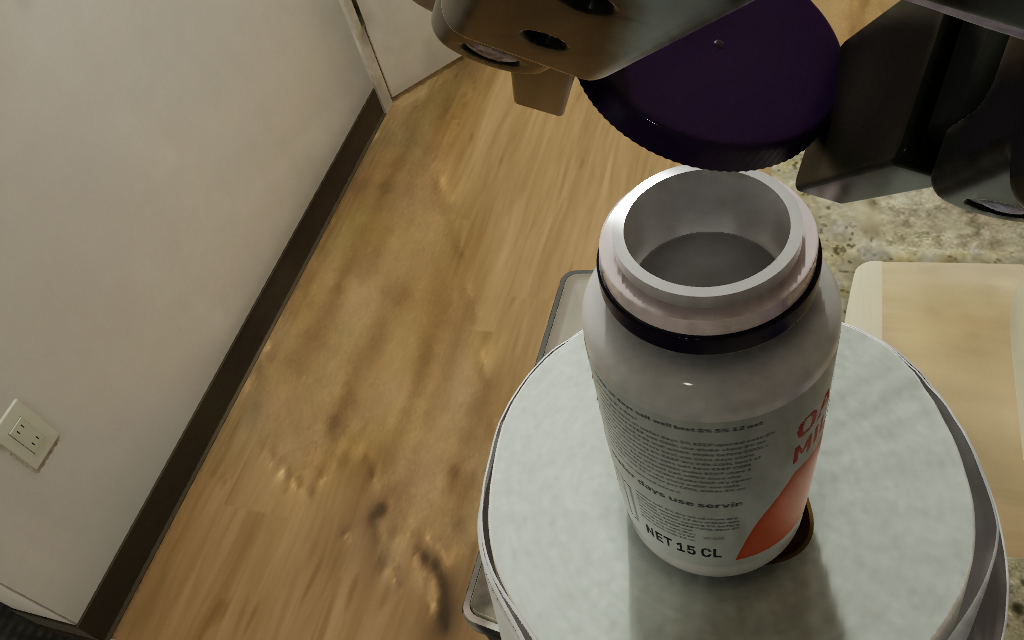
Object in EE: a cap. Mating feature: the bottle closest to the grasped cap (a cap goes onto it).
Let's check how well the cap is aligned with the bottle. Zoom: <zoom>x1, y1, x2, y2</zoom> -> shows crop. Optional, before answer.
<zoom>560, 0, 1010, 450</zoom>
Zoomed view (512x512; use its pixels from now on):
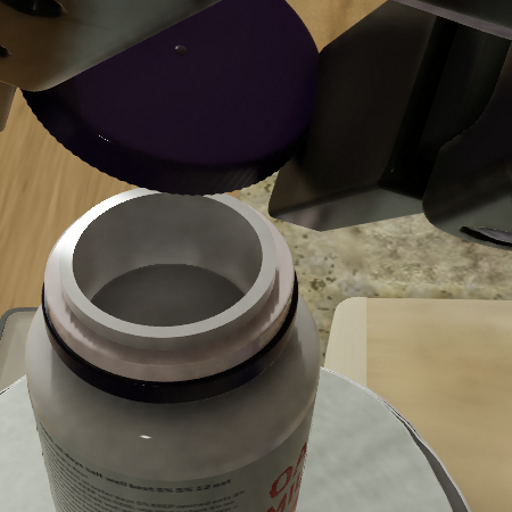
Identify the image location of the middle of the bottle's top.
(165, 254)
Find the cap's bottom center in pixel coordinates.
(161, 73)
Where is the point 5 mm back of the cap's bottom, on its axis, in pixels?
(176, 42)
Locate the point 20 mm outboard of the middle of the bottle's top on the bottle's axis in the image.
(162, 151)
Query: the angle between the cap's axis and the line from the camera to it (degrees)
49
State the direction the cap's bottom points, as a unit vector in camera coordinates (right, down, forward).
[-0.14, 0.46, 0.88]
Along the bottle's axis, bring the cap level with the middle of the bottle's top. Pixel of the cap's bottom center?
(166, 255)
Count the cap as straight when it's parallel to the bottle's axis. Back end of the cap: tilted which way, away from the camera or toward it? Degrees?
Toward the camera, 8°
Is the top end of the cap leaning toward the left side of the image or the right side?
Right side
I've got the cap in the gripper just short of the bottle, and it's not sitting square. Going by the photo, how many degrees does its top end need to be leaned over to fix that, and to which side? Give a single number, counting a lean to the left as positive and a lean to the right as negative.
21°
